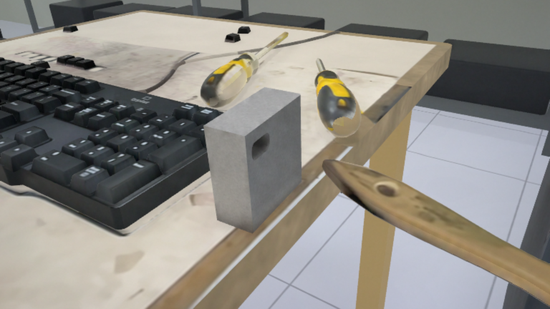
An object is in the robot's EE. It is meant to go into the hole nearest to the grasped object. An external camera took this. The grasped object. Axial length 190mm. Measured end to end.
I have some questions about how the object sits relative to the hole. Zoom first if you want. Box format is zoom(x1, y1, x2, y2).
zoom(220, 20, 450, 250)
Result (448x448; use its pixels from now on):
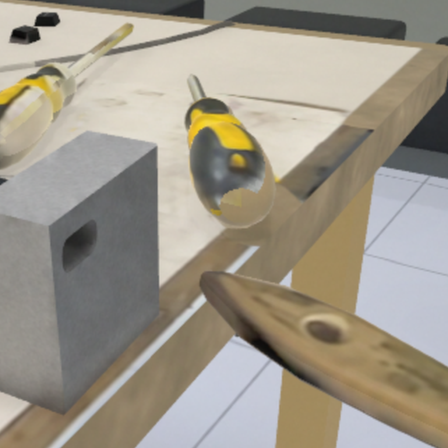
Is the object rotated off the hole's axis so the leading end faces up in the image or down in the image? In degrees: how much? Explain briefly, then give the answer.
Leading end at (202, 278)
50 mm back along its center line: (396, 378)
If it were straight, that would be at (417, 335)
The difference has a component of 46.5 px down in the image
At about 4.77 px/mm, that's 46.5 / 4.77 = 9.7 mm
Its rear end leans asin(9.7 / 50) = 11° that way, so its leading end points up in the image
Answer: 11 degrees up
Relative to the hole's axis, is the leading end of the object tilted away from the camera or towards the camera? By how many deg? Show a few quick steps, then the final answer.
If it were straight, the object would be seen about 69° from end-on
It's seen about 64° from end-on
Its rear end leans 69 - 64 = 5° towards the camera, so its leading end points away from the camera
Answer: 5 degrees away
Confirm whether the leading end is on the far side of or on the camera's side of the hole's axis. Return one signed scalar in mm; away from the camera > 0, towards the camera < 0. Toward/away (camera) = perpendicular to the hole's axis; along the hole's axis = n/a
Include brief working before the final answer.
Leading end at (202, 278), hole at (80, 245)
Gap along the axis ≈ 34.7 mm
Pushed straight in, it lands at (80, 246)
Its miss has a component of 0.9 px away from the camera
Scale that way ≈ 1.91 px/mm
Offset = 0.9 / 1.91 = 0.5 mm
Answer: 0.5
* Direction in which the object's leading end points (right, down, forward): [-0.74, -0.40, 0.54]
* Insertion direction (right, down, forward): [-0.86, -0.23, 0.46]
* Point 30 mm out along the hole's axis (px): (184, 273)
